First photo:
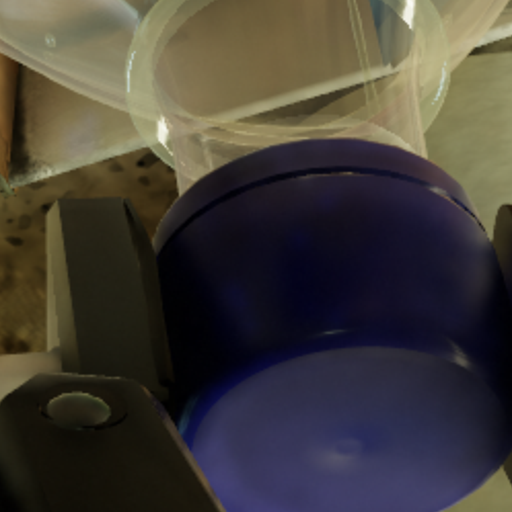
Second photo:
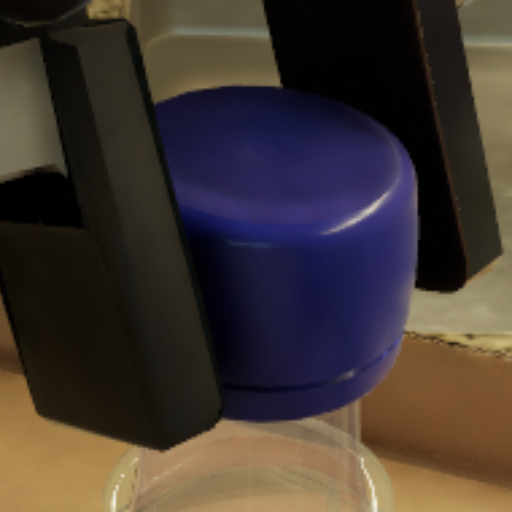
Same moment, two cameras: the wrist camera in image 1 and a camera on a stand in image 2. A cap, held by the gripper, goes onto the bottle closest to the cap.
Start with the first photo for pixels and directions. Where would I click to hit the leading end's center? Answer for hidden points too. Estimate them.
(312, 250)
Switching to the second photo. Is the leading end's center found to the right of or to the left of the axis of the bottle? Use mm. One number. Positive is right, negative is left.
1
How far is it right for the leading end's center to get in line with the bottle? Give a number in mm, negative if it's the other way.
-1
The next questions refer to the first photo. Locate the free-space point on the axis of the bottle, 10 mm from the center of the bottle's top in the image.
(319, 288)
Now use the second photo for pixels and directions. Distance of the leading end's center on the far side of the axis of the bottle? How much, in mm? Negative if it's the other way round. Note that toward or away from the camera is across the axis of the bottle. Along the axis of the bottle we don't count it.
0
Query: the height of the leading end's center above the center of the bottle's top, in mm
5 mm
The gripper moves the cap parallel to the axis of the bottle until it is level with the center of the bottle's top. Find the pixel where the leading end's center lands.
(255, 371)
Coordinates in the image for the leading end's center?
(255, 334)
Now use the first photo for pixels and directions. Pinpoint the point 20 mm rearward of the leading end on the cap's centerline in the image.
(345, 429)
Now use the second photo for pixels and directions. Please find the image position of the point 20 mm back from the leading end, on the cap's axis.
(265, 166)
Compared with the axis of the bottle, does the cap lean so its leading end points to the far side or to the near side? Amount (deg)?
0 degrees
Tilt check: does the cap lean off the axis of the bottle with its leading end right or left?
left
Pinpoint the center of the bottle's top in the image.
(250, 368)
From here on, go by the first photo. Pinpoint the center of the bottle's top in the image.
(306, 208)
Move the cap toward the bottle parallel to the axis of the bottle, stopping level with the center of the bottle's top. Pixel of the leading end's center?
(306, 214)
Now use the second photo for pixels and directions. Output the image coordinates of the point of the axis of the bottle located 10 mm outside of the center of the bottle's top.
(250, 289)
